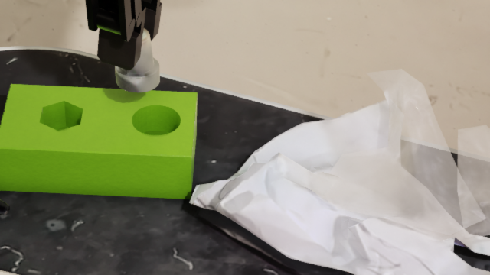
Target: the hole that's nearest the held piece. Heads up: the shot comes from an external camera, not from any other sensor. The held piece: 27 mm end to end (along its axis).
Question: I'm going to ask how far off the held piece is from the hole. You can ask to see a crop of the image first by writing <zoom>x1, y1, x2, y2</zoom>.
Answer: <zoom>90, 20, 220, 150</zoom>
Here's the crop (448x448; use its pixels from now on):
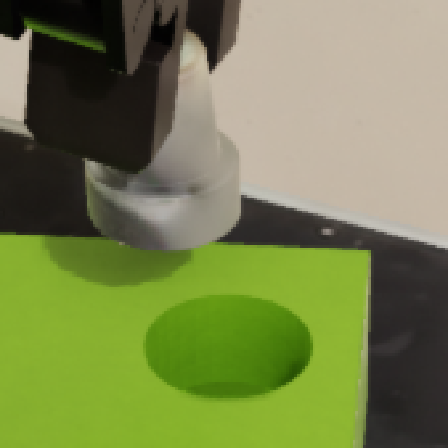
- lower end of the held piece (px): (164, 210)
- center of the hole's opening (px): (228, 345)
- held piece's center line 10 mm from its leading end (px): (164, 149)
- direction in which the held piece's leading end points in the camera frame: [-0.05, 0.80, 0.60]
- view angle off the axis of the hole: 49.7°
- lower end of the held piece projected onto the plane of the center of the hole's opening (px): (166, 328)
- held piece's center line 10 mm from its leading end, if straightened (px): (163, 152)
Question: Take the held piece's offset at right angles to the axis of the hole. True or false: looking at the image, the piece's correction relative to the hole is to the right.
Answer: True
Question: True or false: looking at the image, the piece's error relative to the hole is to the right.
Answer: False
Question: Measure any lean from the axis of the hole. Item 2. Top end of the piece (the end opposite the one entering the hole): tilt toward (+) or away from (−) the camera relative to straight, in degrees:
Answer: -4.4°
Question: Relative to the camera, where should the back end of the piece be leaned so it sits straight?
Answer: Toward the camera
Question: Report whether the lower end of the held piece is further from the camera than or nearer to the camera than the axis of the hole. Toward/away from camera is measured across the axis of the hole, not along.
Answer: further
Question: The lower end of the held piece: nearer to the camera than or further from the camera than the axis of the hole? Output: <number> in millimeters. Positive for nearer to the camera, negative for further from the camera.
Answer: -3.9
